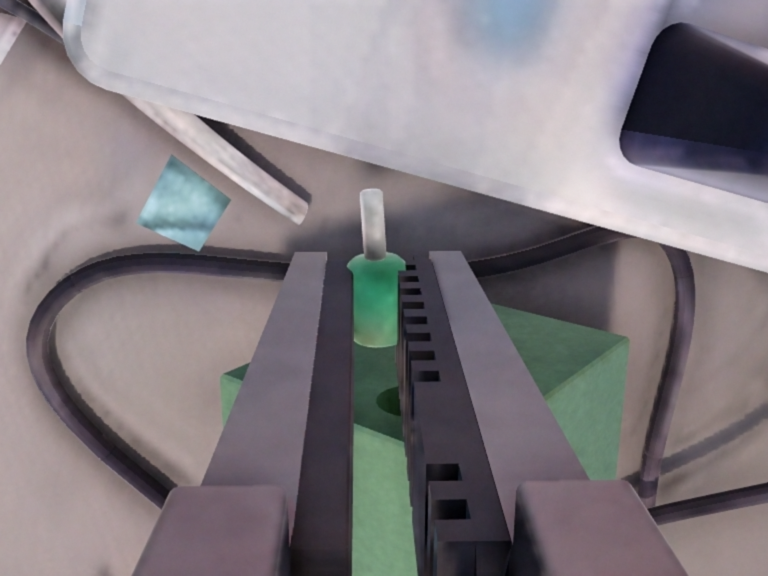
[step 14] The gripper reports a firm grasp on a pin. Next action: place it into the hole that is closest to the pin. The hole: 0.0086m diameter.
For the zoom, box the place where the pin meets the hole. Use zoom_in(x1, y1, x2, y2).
zoom_in(190, 146, 620, 576)
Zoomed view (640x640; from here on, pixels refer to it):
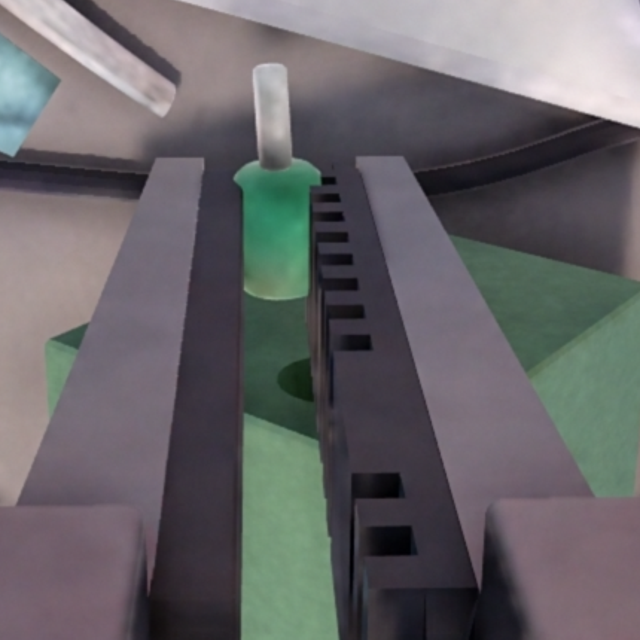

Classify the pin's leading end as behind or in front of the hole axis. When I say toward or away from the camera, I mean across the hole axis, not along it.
In front

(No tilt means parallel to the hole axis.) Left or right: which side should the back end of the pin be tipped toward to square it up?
Right

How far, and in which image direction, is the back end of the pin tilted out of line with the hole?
4° to the left

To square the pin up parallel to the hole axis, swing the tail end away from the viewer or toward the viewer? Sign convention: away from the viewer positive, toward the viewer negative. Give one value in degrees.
0
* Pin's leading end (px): [283, 285]
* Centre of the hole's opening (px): [330, 379]
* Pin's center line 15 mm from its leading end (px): [270, 88]
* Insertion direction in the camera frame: [0.00, 0.95, 0.32]
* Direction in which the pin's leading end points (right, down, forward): [0.06, 0.95, 0.32]
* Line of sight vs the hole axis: 64°
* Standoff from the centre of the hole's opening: 9.9 mm
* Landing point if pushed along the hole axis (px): [283, 404]
